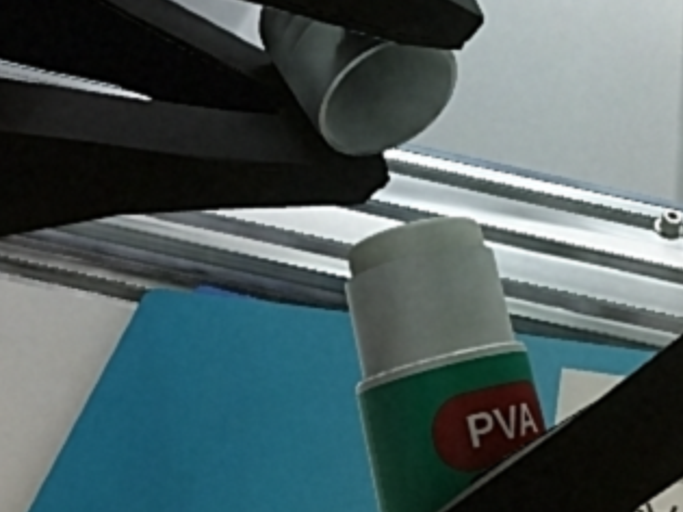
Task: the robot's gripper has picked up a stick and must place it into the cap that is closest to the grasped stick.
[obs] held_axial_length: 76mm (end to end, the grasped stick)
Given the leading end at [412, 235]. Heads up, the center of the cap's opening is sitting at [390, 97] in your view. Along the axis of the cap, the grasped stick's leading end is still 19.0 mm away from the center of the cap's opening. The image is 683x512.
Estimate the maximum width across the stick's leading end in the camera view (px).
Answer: 137 px

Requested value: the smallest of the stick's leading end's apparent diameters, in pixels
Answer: 28 px

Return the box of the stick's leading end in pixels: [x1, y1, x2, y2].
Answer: [345, 213, 478, 255]

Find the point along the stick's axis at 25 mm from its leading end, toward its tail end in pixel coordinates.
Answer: [460, 454]

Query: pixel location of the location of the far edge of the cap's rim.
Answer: [413, 133]

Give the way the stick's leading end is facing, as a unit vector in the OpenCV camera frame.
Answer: [-0.25, -0.92, 0.31]

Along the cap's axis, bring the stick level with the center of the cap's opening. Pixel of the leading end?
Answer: [343, 131]

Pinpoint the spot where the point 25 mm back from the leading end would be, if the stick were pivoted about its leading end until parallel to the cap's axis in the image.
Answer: [523, 401]

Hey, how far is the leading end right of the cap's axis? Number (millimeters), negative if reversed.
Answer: -7.2

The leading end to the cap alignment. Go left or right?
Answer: right

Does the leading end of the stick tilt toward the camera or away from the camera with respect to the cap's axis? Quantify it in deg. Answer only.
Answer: toward, 21 deg

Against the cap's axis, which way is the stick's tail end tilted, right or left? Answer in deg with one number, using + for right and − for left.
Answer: -21

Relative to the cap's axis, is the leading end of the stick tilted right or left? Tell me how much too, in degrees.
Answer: right, 21 deg

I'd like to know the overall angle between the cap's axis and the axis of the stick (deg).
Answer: 29 deg
